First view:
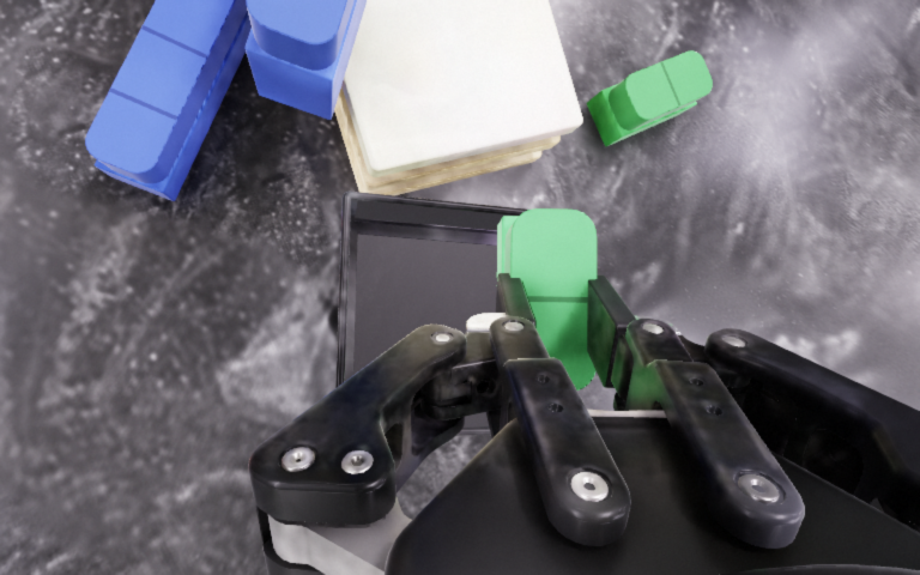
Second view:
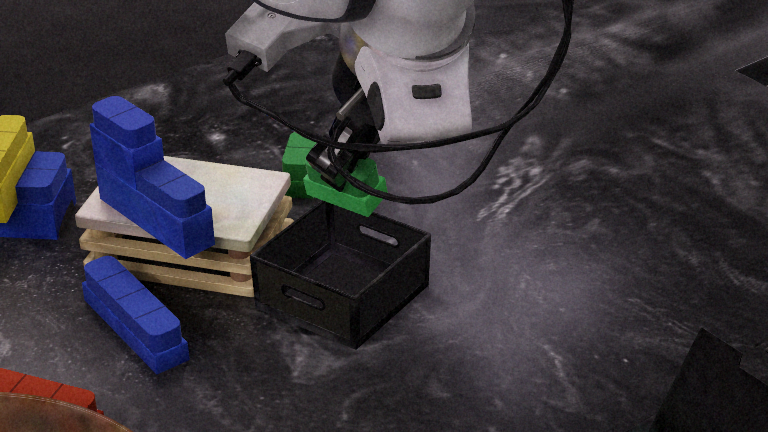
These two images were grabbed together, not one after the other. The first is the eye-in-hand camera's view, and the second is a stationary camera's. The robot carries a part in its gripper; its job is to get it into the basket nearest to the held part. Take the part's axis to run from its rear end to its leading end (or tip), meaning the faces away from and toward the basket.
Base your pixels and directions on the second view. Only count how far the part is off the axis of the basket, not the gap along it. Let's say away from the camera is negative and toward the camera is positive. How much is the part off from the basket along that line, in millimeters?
-21 mm

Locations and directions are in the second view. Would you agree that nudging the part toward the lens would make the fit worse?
No

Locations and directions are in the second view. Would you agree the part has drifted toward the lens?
No

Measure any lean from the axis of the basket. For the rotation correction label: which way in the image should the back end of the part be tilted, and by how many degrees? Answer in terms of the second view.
Right, 8°

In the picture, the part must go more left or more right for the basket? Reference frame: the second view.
More left

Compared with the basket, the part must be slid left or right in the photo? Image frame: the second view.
Left

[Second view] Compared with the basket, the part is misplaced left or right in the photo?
Right

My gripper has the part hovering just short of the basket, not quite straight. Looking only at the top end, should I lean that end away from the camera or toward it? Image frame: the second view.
Away from the camera.

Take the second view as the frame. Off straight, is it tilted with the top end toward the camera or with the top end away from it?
Top toward

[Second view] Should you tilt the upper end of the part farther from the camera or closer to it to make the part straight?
farther
